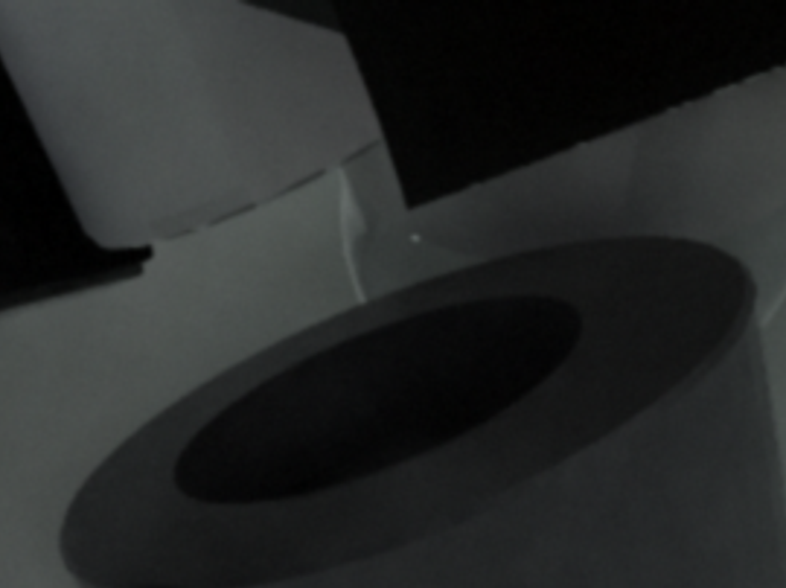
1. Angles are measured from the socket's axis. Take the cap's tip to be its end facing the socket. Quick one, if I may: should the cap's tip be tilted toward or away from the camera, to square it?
Toward
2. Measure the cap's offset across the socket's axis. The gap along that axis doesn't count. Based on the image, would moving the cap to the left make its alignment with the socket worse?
No
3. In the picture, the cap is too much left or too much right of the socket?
Too much right
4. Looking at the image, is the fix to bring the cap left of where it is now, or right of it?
The fix is to bring it left.
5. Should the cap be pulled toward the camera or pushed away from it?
pushed
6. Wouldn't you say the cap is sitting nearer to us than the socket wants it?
Yes
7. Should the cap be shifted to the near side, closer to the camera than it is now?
No
